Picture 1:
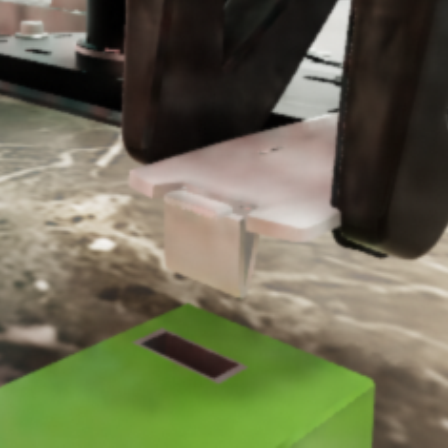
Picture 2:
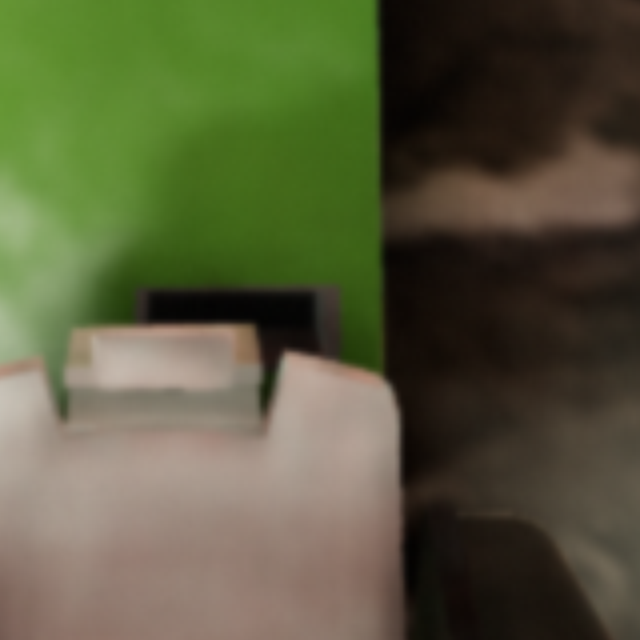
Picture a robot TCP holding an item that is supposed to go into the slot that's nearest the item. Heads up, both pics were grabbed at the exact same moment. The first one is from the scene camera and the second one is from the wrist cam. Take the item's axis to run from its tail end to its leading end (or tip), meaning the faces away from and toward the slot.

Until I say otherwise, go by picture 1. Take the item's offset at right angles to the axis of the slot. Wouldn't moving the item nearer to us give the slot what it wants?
No
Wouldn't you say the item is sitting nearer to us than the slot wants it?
Yes
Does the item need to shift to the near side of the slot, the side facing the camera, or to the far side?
far
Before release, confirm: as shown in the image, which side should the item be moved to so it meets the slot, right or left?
Left
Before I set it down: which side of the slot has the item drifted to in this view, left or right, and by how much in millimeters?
Right, 1.6 millimeters
